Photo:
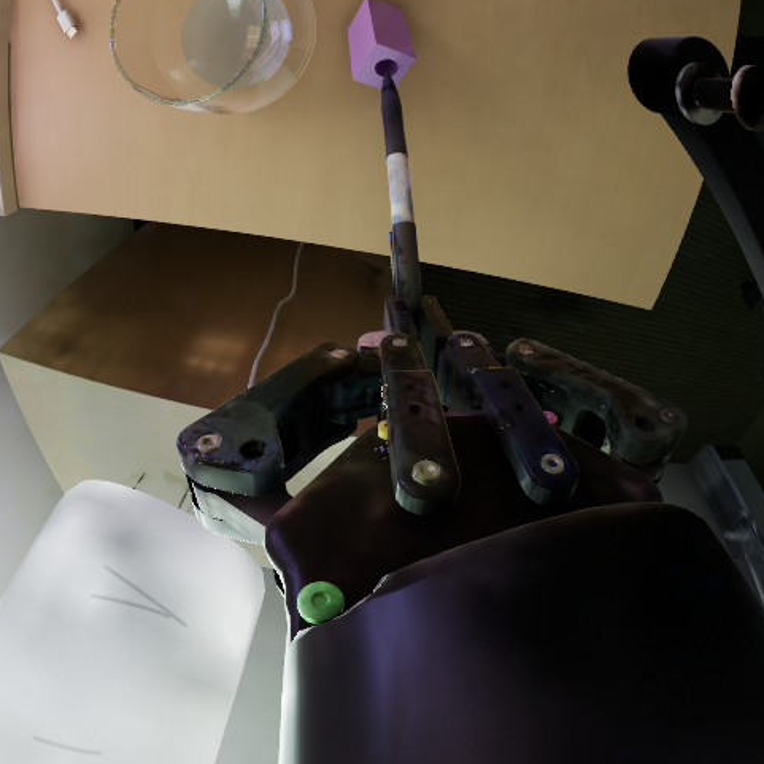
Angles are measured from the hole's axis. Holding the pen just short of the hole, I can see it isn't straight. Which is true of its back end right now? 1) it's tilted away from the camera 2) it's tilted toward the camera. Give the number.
1
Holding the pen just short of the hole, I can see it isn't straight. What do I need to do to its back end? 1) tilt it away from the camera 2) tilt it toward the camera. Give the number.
2
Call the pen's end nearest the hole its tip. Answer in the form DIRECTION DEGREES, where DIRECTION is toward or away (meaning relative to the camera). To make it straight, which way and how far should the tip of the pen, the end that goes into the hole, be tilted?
away 11
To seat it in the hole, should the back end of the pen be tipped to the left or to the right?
right
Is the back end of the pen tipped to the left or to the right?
left
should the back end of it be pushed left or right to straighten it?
right
